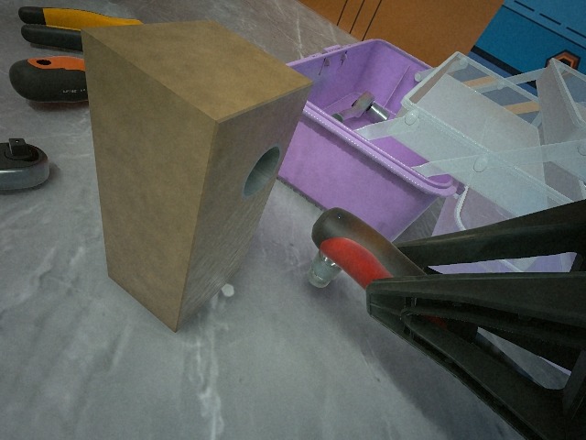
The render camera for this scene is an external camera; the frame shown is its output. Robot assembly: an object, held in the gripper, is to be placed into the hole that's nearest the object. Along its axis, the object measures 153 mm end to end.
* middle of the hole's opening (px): [262, 172]
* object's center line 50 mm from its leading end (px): [422, 304]
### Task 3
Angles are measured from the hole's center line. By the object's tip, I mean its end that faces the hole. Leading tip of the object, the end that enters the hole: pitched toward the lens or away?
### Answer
Toward the lens
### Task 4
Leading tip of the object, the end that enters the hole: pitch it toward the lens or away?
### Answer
Away
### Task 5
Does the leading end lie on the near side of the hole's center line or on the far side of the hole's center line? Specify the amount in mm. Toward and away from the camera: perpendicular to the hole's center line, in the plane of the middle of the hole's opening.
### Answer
far side, 2 mm
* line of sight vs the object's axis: 87 deg
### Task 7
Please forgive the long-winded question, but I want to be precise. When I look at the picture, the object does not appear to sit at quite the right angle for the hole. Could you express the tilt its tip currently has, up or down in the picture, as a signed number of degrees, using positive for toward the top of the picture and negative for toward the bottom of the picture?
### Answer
+5°
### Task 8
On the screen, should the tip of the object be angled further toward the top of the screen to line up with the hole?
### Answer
No
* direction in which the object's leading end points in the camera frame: [-0.76, -0.64, 0.11]
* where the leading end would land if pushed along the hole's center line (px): [260, 176]
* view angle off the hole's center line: 71 deg
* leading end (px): [319, 217]
